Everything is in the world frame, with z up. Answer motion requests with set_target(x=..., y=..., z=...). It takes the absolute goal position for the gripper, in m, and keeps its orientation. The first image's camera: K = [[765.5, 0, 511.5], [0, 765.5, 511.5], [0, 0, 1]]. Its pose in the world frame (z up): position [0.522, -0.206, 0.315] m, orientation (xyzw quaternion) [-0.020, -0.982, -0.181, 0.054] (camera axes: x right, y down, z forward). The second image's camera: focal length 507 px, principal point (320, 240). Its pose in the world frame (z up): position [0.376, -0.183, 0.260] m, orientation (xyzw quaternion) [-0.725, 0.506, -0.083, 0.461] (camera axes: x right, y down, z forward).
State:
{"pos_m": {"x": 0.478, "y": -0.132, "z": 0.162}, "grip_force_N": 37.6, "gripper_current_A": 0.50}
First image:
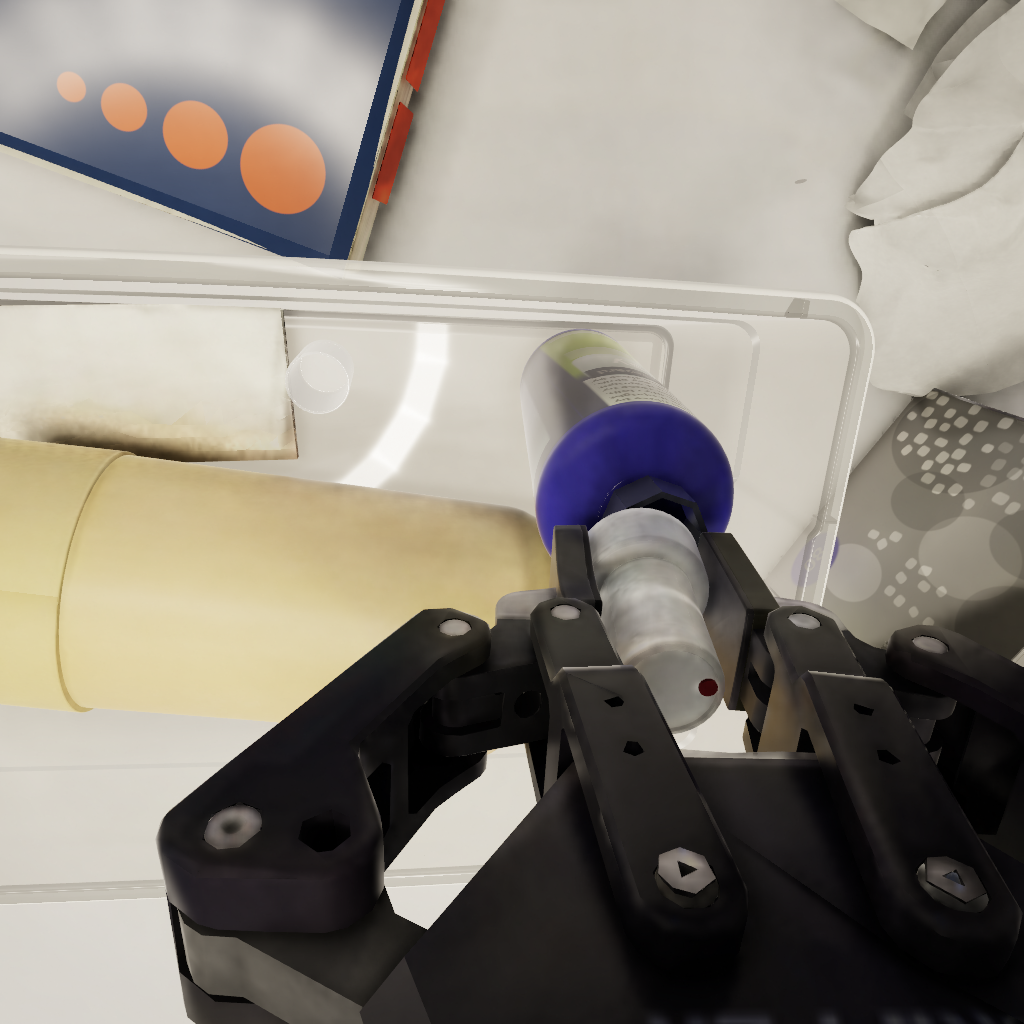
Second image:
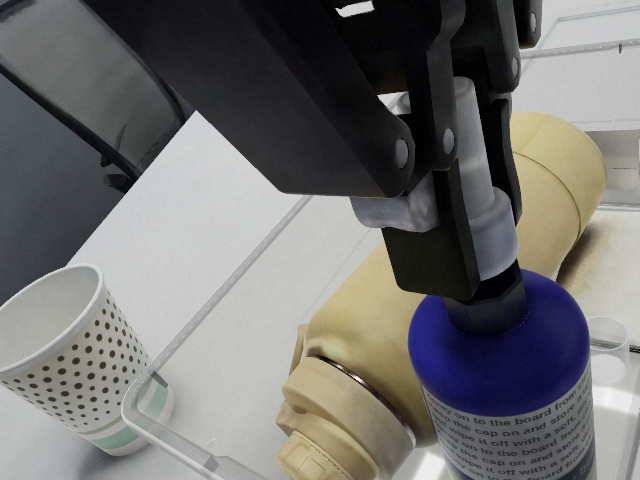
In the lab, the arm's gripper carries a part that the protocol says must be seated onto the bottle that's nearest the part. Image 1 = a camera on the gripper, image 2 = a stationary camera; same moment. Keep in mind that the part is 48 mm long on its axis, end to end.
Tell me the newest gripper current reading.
0.50 A
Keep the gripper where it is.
set_target(x=0.478, y=-0.132, z=0.162)
